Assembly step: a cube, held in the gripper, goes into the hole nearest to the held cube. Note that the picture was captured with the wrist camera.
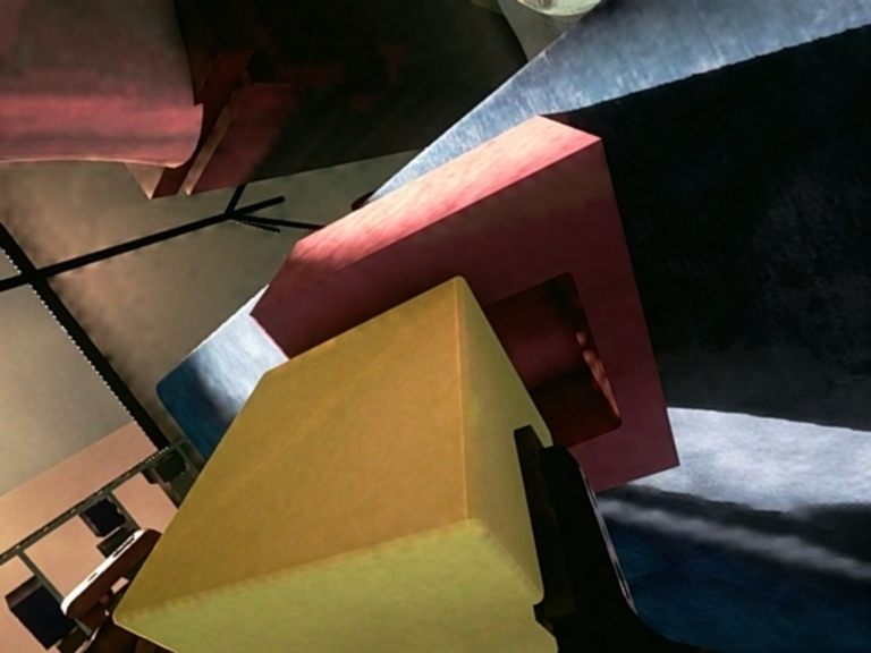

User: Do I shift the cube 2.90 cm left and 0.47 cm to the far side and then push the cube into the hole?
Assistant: Not yet. That move goes the wrong way. Tilt the cube's back end 3° right, pivoting on its leading end. Roll it 2° clockwise, as seen from its back end. Shift the cube 2.90 cm right and 0.47 cm to the far side. Then slide it straight in.
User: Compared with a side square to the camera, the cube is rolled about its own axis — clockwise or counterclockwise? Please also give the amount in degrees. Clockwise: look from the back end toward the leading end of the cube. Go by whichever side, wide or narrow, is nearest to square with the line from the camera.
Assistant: Counterclockwise, 34°
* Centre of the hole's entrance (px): x=496, y=401
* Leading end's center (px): x=412, y=406
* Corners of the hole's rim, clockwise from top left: x=346, y=366, x=570, y=268, x=624, y=430, x=446, y=492
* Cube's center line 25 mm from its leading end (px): x=407, y=468
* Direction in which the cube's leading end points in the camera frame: [0.01, -0.54, 0.84]
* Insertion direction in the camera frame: [-0.04, -0.54, 0.84]
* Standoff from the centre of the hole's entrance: 0.25 cm
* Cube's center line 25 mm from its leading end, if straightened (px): x=411, y=467
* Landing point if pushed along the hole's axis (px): x=412, y=401
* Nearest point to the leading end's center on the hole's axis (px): x=497, y=406
